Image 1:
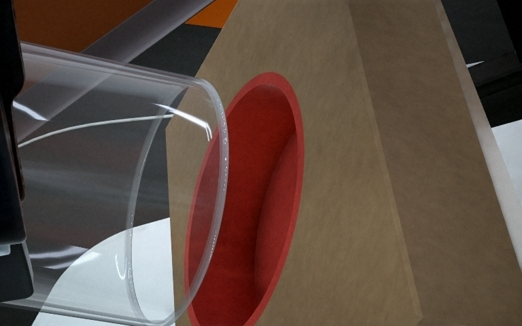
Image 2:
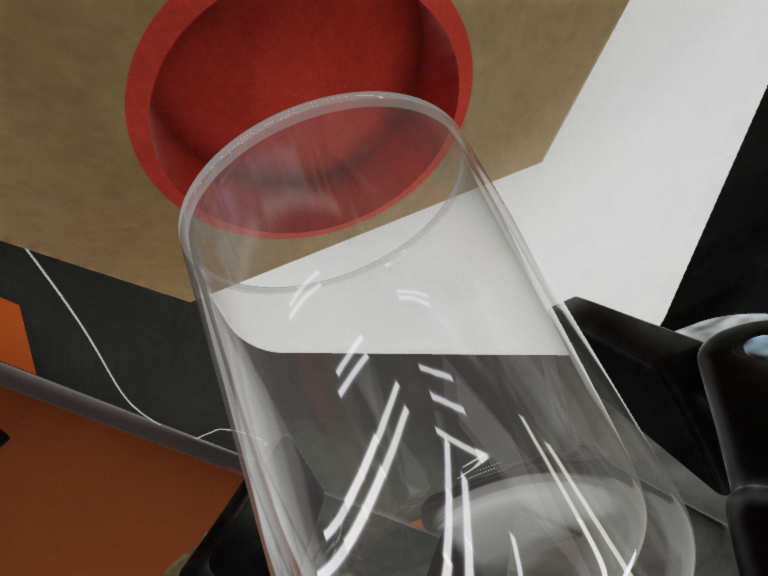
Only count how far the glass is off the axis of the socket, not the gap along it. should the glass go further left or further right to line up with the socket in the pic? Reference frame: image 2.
further right
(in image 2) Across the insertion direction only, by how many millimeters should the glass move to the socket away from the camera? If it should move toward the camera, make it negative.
-8 mm
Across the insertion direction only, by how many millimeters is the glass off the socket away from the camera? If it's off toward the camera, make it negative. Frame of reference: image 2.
+8 mm
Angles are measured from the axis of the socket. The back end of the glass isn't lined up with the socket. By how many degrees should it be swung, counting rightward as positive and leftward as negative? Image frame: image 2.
-3°
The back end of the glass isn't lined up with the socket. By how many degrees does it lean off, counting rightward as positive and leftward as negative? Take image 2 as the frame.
+3°
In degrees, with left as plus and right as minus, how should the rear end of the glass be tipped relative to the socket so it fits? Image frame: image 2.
+3°
